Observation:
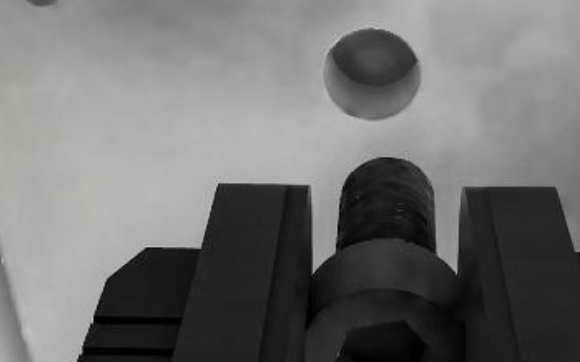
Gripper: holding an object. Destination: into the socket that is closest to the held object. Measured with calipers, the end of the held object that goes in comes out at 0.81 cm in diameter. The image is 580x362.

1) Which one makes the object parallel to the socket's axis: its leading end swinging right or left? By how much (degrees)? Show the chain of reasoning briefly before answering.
Leading end at (387, 198)
20 mm back along its center line: (384, 310)
If it were straight, that would be at (378, 306)
The difference has a component of 6.9 px right
At about 13.18 px/mm, that's 6.9 / 13.18 = 0.5 mm
Its tail end leans asin(0.5 / 20) = 1° that way, so its leading end points left
So: right, 1 degree

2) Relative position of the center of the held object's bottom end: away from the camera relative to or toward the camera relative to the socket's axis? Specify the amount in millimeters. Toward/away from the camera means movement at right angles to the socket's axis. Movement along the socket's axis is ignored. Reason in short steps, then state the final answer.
Leading end at (387, 198), socket at (371, 75)
Gap along the axis ≈ 14.2 mm
Pushed straight in, it lands at (392, 138)
Its miss has a component of 60.6 px away from the camera
Scale that way ≈ 9.91 px/mm
Offset = 60.6 / 9.91 = 6.1 mm
So: away, 6.1 mm

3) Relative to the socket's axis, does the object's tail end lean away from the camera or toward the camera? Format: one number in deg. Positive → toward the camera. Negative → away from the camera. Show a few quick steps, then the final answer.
If it were straight, the object would be seen about 24° from end-on
It's seen about 25° from end-on
Its tail end leans 25 - 24 = 1° away from the camera, so its leading end points toward the camera
So: -1

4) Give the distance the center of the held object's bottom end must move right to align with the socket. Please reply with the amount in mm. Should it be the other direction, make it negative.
-2.5
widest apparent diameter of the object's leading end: 94 px
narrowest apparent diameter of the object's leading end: 85 px
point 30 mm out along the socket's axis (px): (355, 207)
